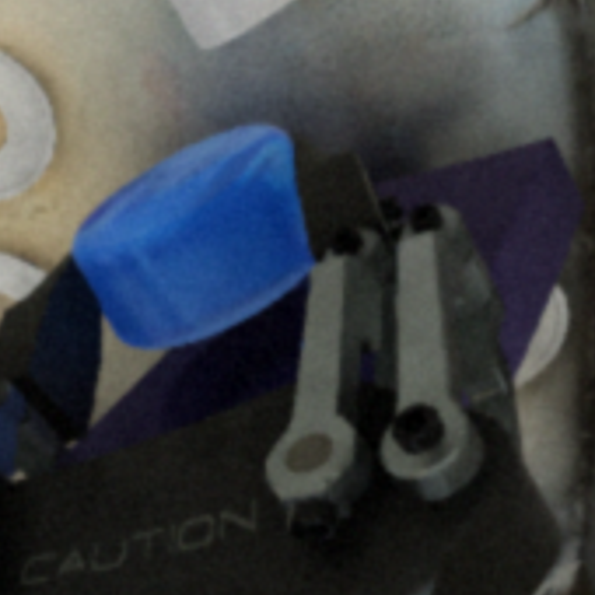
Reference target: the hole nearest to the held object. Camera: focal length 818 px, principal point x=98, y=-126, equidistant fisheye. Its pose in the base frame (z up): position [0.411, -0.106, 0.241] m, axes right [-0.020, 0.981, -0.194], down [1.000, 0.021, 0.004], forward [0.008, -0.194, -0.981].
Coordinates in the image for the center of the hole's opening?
x=279, y=364
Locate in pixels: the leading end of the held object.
x=225, y=270
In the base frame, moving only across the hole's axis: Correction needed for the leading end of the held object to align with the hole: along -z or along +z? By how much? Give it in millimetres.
18.7 mm +z
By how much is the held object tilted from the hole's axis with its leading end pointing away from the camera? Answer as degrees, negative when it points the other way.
0
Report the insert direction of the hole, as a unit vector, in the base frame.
[0.84, 0.54, 0.00]
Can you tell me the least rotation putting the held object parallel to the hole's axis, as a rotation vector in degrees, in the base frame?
[0, 1, 1]
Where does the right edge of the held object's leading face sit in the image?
x=331, y=204
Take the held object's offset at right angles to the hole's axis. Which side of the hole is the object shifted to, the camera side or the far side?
The far side, 19.1 mm.
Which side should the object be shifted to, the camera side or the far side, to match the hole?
The camera side, 19.1 mm.
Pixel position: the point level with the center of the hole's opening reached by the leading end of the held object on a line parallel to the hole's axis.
x=263, y=329
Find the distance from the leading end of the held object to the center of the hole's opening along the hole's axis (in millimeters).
18.7
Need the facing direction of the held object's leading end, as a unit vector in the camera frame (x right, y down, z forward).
[0.50, 0.86, -0.11]
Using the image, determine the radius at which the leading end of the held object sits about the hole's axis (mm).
19.2
